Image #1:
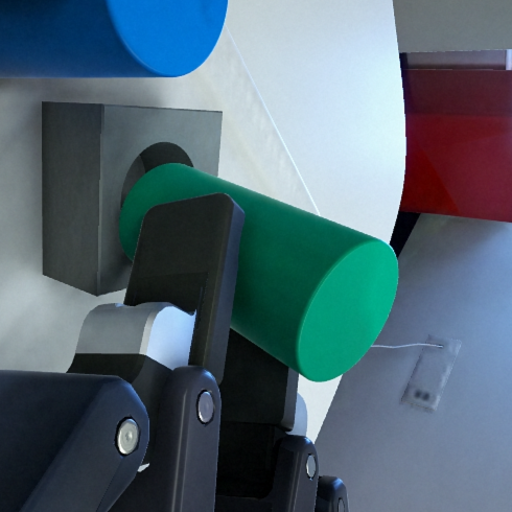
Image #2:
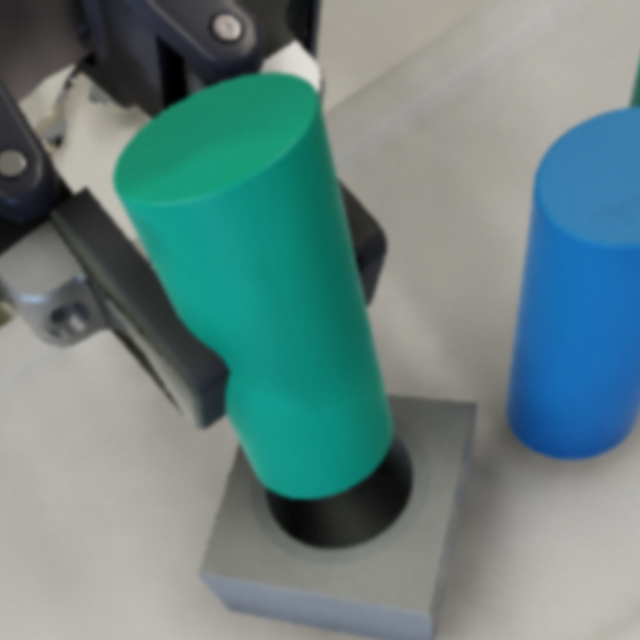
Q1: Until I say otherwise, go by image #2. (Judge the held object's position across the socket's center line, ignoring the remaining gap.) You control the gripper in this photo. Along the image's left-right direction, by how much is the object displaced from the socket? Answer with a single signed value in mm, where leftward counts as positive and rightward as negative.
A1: +1.1 mm
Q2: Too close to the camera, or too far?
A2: Too far.
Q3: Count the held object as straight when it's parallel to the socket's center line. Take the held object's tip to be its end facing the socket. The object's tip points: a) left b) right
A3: b
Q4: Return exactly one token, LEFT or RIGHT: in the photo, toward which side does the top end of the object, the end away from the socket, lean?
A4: LEFT
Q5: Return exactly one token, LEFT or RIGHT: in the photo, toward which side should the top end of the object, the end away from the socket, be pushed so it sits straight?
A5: RIGHT
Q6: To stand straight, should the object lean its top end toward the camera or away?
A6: toward
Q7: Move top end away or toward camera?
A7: toward
